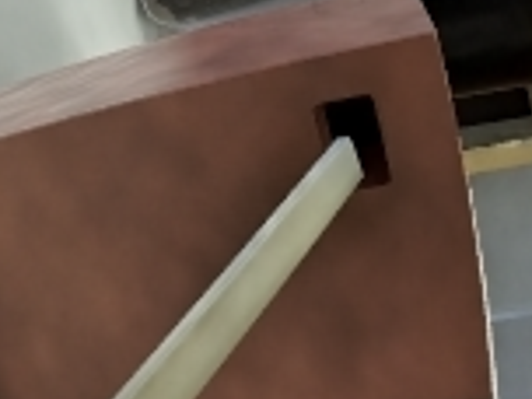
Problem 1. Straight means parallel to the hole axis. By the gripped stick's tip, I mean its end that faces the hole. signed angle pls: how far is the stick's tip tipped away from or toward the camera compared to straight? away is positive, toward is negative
-8°
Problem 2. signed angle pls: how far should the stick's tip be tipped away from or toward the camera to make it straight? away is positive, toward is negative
+8°
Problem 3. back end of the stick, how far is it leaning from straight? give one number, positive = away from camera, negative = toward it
+8°
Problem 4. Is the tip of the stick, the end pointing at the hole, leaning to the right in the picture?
Yes
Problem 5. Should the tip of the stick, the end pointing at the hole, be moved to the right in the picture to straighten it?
No
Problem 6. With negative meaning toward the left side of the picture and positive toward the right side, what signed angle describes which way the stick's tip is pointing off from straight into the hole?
+19°
